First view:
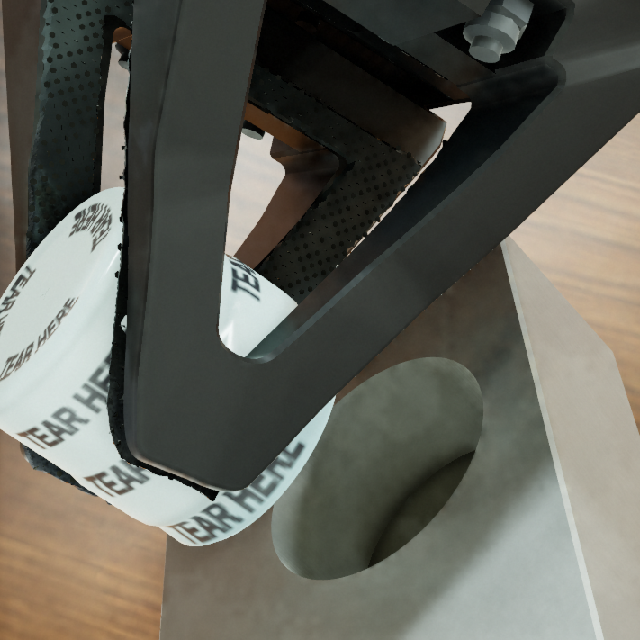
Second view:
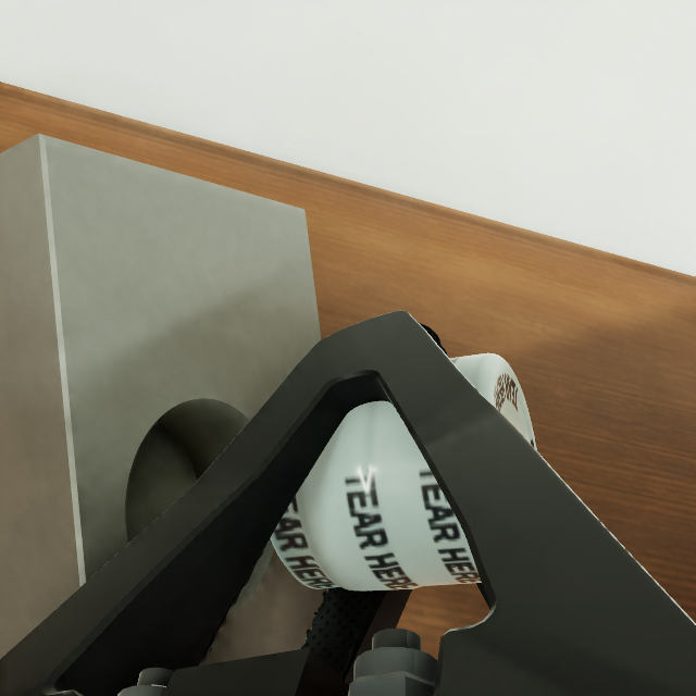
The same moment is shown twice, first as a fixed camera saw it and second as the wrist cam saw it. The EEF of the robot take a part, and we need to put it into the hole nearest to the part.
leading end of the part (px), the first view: (256, 435)
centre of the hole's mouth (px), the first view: (373, 463)
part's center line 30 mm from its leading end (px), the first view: (61, 304)
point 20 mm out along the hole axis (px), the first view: (272, 369)
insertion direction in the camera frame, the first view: [0.62, 0.63, 0.47]
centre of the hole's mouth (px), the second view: (211, 505)
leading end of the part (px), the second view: (310, 482)
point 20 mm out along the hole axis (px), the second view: (313, 499)
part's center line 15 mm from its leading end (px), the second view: (399, 473)
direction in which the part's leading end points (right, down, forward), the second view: [-0.90, 0.16, 0.41]
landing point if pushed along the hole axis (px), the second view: (241, 487)
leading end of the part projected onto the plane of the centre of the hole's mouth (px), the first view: (329, 500)
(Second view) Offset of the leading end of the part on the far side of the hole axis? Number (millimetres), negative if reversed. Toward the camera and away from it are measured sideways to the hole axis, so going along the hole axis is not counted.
7.0
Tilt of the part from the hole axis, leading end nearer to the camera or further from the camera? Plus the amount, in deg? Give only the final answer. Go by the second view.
nearer, 7.7 degrees
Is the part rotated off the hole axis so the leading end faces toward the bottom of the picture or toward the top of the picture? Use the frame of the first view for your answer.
up
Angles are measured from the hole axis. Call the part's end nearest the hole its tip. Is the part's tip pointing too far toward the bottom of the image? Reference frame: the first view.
No
